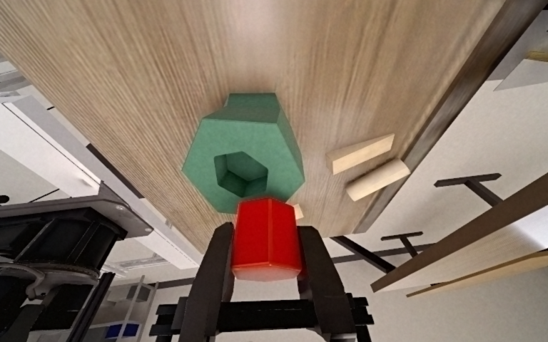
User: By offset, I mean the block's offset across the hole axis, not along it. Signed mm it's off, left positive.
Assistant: -25.4 mm
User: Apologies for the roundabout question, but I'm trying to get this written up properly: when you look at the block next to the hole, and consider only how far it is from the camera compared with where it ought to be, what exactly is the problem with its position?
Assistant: It's too far from the camera
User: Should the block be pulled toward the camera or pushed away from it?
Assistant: pulled
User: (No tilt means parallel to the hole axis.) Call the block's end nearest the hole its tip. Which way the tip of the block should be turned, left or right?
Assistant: It should be turned to the right.
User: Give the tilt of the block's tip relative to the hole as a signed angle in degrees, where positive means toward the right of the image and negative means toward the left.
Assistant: -11°
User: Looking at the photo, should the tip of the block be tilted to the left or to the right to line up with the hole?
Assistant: To the right.
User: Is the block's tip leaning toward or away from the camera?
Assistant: It's leaning toward the camera.
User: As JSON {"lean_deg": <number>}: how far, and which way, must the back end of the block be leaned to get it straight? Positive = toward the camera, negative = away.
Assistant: {"lean_deg": 14}
